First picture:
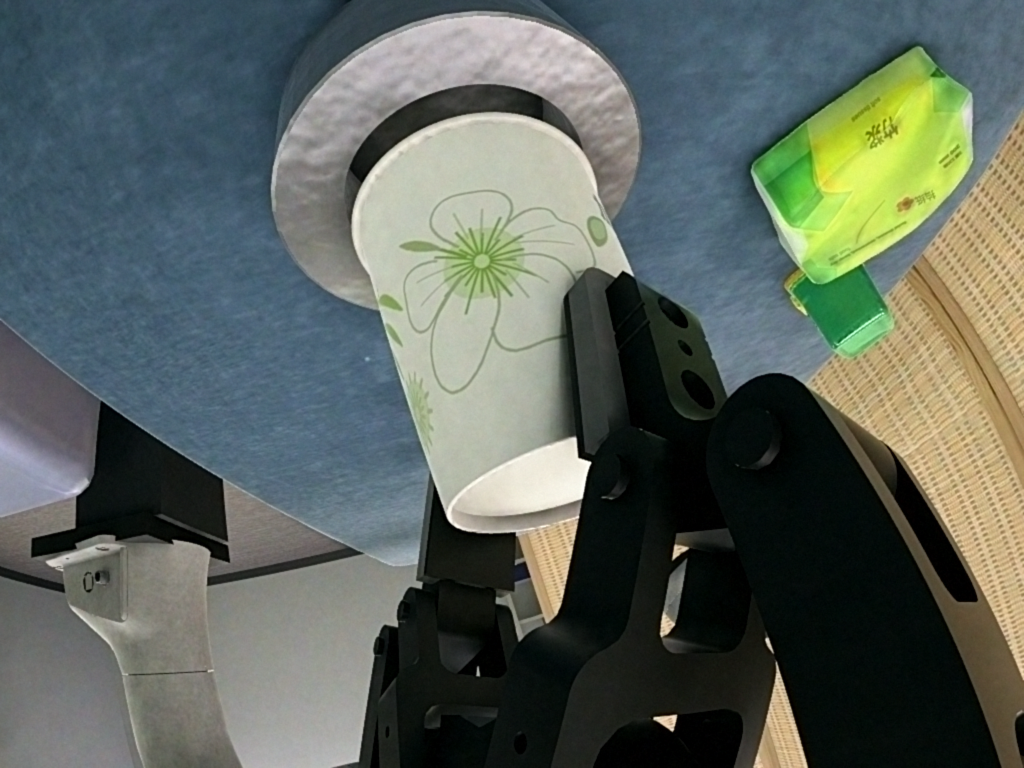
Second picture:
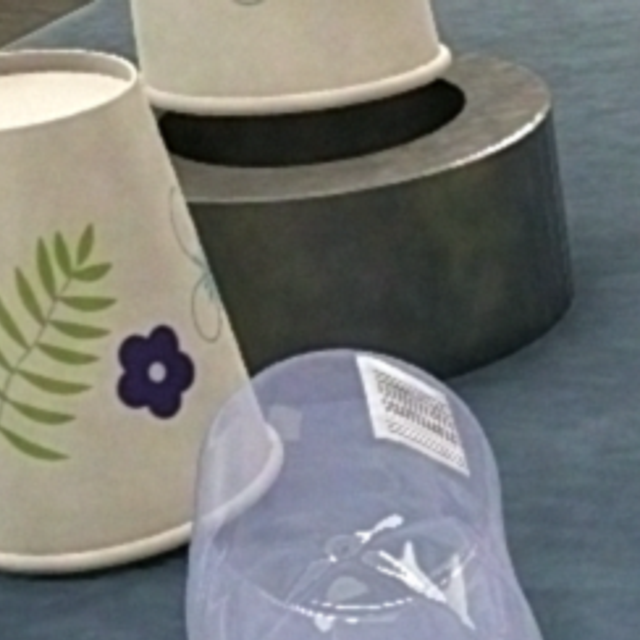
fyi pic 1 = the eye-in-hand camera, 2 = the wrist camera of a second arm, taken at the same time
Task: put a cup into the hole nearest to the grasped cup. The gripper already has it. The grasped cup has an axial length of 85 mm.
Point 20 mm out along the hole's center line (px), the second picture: (288, 29)
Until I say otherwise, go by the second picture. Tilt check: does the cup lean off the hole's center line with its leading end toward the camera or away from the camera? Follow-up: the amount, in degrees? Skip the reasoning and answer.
Toward, 4°
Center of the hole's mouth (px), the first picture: (468, 195)
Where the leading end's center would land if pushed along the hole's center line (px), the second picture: (299, 120)
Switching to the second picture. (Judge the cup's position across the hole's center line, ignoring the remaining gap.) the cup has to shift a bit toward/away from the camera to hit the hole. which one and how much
away, 4 mm
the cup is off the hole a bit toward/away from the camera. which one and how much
toward, 4 mm
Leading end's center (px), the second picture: (290, 80)
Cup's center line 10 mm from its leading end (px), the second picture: (282, 36)
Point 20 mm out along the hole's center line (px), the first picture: (484, 238)
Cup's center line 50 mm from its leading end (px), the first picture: (523, 353)
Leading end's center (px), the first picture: (476, 223)
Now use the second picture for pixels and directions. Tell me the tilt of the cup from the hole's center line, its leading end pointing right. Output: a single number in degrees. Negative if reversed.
-1
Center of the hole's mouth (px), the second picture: (306, 114)
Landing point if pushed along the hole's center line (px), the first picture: (469, 204)
